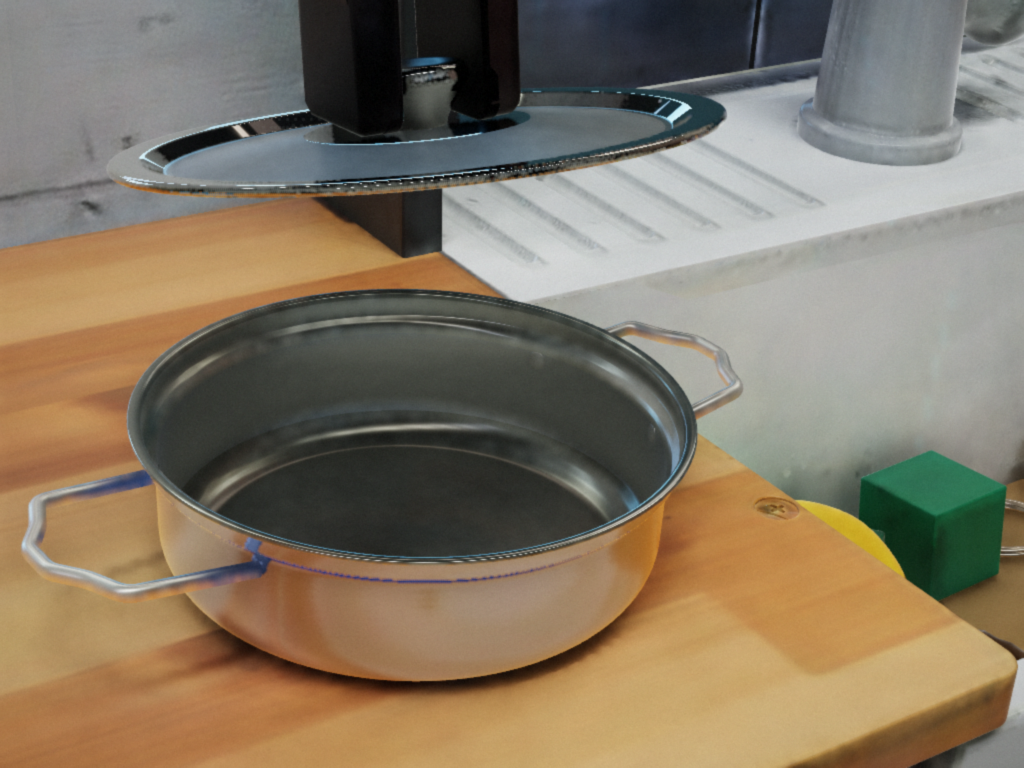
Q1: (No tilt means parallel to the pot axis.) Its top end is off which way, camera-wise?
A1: Away from the camera.
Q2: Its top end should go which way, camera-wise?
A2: Toward the camera.
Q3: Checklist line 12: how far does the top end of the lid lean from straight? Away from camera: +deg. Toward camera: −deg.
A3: 12°
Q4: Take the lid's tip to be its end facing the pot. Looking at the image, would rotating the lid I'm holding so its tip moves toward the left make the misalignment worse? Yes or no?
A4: No
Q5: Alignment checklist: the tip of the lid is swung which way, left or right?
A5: right
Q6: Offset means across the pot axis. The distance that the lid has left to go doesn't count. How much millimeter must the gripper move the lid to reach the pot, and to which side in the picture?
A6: 0.8 mm to the right
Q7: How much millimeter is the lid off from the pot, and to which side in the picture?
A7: 0.8 mm to the left
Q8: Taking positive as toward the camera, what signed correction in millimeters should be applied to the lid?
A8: -5.8 mm
